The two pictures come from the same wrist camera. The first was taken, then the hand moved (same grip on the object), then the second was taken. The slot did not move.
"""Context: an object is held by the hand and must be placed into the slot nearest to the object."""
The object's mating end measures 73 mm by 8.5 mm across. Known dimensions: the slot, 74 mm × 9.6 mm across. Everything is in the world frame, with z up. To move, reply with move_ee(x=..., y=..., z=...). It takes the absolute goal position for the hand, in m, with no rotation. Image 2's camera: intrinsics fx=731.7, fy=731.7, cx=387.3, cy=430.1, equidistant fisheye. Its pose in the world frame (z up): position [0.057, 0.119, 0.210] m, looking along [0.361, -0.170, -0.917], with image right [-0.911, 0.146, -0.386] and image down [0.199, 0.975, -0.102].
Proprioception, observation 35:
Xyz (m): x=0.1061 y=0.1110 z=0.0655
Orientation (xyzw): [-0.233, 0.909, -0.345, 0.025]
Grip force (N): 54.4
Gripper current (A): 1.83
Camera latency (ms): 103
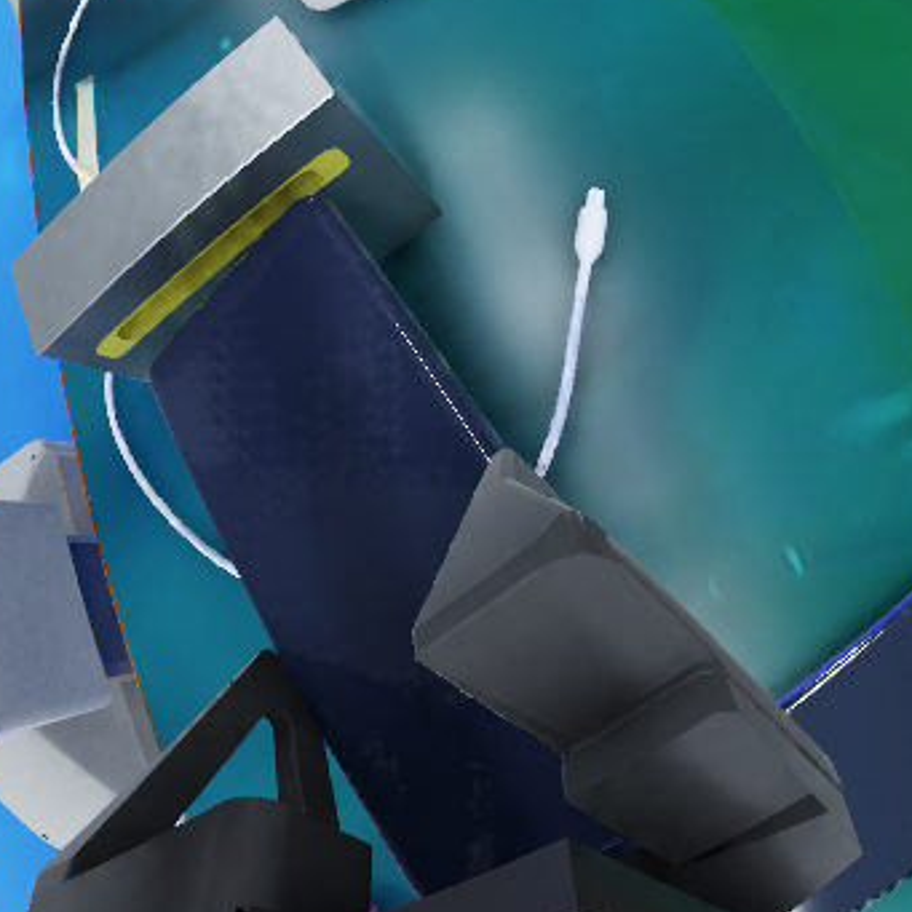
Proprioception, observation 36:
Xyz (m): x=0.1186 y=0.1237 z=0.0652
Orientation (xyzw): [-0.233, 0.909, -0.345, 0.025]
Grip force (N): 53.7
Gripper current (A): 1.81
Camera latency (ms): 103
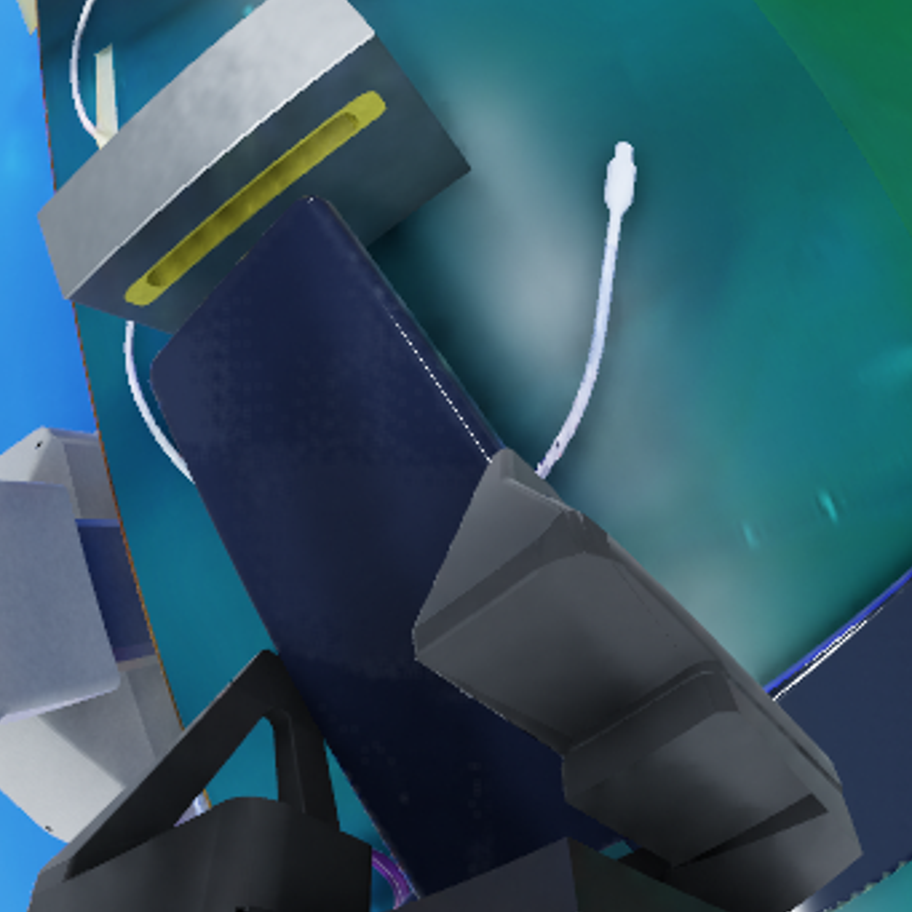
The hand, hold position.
move_ee(x=0.1186, y=0.1237, z=0.0652)
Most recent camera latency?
103 ms
